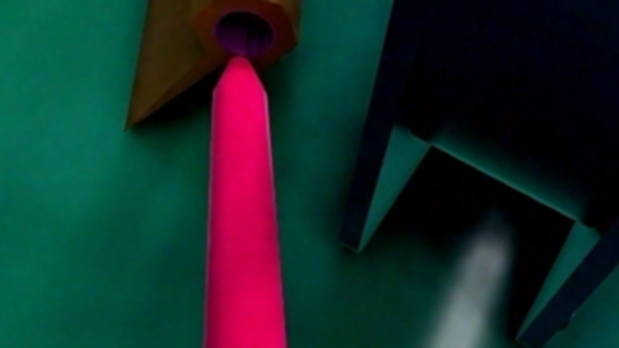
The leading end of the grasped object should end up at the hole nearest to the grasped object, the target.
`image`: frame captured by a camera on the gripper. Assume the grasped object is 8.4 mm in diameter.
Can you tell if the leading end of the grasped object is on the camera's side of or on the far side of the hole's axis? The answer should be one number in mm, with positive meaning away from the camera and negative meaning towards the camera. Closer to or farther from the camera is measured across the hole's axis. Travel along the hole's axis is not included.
5.8
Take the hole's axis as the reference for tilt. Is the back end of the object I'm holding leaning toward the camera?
Yes.
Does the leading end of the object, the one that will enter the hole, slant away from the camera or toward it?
away
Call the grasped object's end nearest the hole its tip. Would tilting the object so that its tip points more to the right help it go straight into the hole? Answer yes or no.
yes
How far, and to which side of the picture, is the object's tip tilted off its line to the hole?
3° to the left
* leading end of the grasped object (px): (239, 67)
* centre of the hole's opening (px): (244, 34)
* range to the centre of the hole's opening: 13.3 cm
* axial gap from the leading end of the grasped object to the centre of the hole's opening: 1.7 mm
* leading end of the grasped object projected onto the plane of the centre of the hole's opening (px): (240, 59)
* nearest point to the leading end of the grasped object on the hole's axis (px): (243, 42)
